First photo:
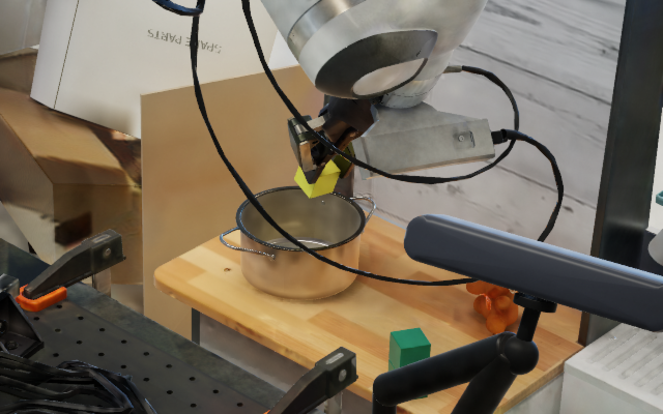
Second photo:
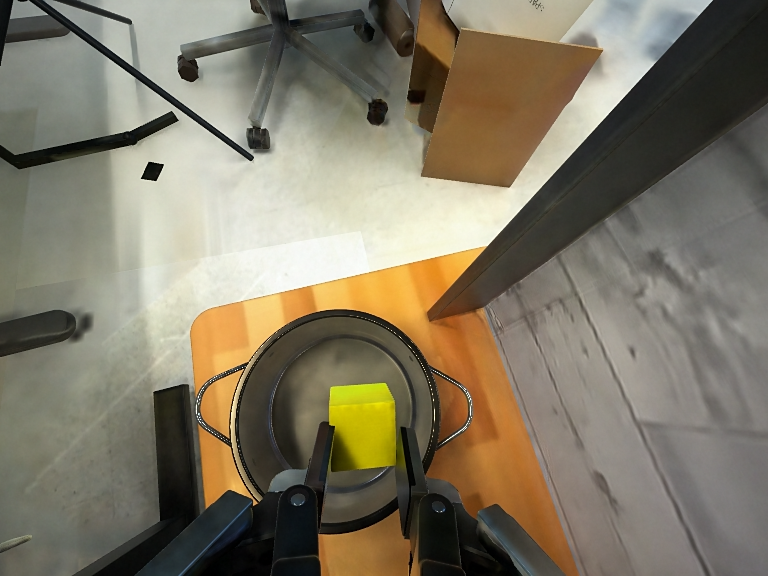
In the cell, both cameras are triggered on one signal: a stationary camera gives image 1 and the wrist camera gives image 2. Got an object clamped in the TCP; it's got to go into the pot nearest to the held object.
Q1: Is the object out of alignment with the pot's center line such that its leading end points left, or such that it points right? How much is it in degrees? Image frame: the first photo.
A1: Left, 14°
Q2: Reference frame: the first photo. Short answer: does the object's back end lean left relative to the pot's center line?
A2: No
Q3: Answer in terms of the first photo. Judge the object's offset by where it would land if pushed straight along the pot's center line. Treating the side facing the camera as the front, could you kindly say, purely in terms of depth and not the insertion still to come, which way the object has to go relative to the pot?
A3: Toward the front
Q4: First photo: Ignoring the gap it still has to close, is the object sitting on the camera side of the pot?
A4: No
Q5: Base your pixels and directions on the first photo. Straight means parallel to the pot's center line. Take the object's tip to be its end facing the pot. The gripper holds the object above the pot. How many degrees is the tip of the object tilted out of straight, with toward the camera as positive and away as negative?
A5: -13°
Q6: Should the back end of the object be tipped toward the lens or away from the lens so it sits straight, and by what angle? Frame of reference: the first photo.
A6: Away from the lens, 13°
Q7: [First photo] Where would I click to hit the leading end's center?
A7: (313, 185)
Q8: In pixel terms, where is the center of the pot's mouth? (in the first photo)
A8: (300, 216)
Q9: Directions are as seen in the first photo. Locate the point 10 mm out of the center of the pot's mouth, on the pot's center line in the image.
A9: (301, 208)
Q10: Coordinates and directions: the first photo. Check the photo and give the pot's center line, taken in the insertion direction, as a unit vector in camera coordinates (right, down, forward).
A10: [-0.03, 0.87, 0.49]
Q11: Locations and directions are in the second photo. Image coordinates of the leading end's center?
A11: (359, 411)
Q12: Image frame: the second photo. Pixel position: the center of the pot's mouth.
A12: (337, 410)
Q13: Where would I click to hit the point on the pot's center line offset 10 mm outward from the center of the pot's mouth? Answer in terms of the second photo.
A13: (336, 410)
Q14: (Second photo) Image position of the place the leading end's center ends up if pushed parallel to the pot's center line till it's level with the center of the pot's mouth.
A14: (359, 409)
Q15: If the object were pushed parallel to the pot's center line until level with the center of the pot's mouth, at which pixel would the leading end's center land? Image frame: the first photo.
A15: (312, 213)
